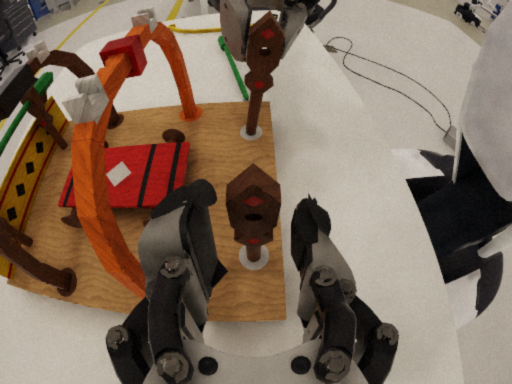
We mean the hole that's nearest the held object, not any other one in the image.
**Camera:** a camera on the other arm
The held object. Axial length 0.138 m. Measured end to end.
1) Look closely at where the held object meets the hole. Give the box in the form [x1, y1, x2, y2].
[200, 50, 300, 150]
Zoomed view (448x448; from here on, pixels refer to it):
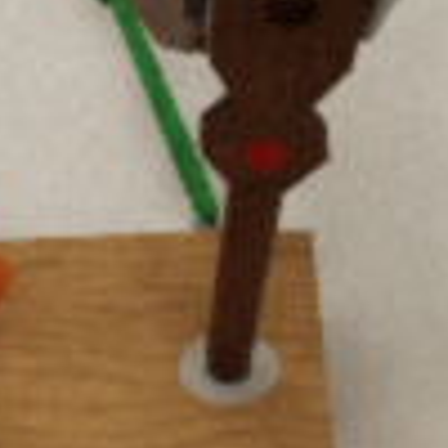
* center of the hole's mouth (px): (229, 367)
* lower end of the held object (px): (227, 362)
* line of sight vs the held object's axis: 35°
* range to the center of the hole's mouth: 26.8 cm
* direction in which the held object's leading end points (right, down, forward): [-0.11, 0.35, 0.93]
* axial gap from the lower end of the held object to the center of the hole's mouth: 0.0018 m
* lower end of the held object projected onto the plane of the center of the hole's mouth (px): (227, 367)
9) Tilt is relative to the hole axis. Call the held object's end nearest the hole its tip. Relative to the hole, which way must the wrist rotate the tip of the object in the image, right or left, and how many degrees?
Right, 6 degrees
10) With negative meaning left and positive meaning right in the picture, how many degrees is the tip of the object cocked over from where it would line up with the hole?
-6°
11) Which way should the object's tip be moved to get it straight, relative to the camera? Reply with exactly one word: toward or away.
toward
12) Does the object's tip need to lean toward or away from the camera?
It needs to lean toward the camera.
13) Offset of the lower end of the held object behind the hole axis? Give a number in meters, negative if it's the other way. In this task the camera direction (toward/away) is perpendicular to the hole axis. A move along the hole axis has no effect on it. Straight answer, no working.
-0.0002
